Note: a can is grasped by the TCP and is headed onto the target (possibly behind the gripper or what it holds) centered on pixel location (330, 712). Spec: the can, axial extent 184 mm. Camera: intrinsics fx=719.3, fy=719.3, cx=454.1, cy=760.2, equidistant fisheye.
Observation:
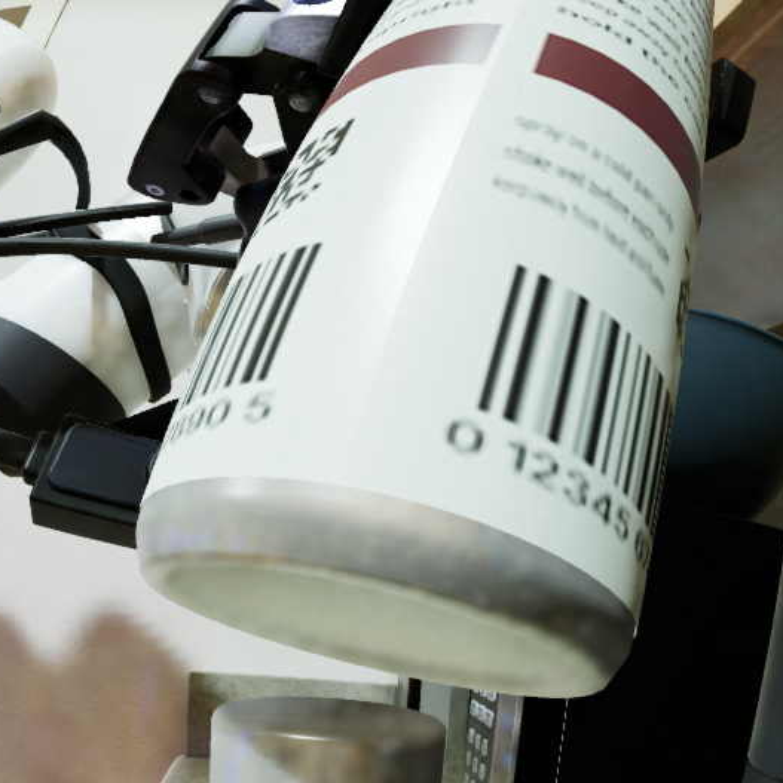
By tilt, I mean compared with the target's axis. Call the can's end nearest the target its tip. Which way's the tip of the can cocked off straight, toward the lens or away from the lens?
Toward

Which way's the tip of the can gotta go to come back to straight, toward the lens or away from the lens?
Away

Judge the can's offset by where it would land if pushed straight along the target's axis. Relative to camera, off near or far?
Near

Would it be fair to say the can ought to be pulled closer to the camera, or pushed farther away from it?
pushed

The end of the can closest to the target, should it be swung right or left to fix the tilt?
It should be swung right.

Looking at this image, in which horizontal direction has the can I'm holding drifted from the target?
To the right.

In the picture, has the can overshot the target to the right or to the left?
It has overshot to the right.

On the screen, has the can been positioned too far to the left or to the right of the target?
It has been positioned too far to the right.
